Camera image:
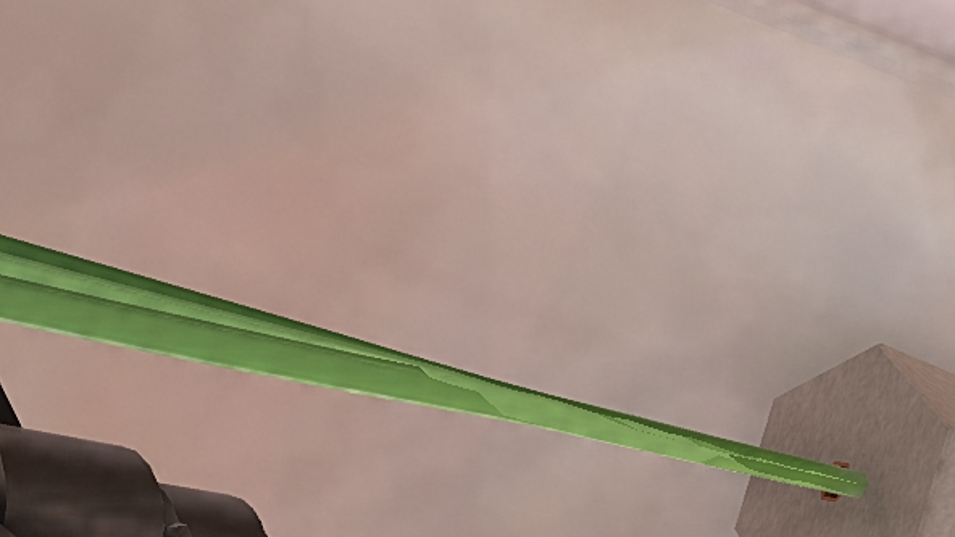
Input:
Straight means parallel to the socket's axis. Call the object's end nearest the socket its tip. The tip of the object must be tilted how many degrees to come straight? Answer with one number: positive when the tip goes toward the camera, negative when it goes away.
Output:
+10°
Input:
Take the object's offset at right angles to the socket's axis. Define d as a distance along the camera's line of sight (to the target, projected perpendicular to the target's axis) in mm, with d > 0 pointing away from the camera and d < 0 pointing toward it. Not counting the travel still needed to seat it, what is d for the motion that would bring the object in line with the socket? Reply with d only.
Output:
6.6
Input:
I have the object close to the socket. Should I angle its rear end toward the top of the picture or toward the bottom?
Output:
Top
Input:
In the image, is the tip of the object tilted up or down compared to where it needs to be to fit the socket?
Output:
up
